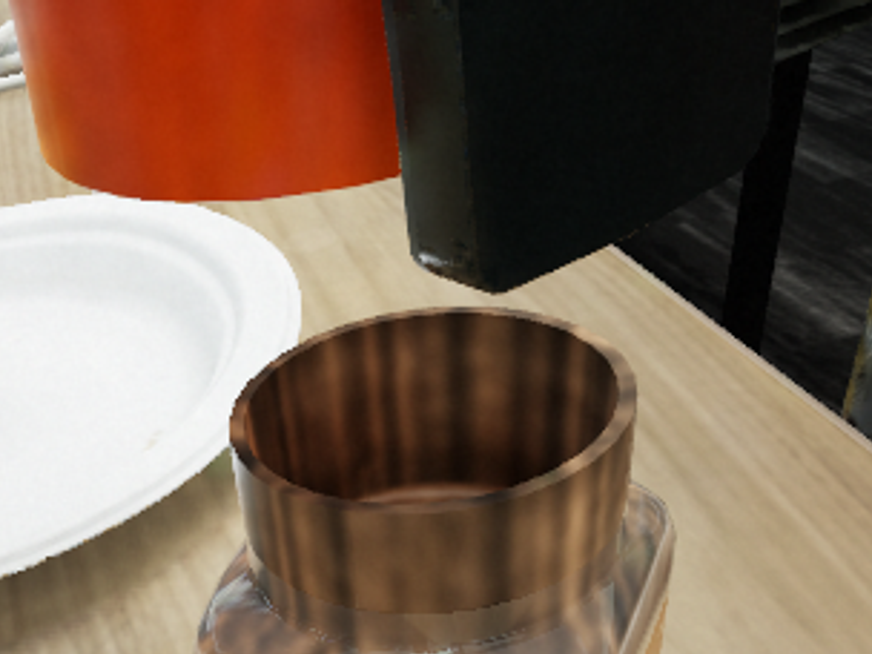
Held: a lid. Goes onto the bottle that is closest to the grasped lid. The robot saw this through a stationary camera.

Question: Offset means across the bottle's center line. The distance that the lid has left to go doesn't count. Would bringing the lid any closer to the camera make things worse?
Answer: Yes
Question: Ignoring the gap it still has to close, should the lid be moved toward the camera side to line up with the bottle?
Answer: No
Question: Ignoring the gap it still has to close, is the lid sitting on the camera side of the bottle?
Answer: Yes
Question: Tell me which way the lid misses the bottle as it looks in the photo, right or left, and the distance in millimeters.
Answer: Left, 7 millimeters
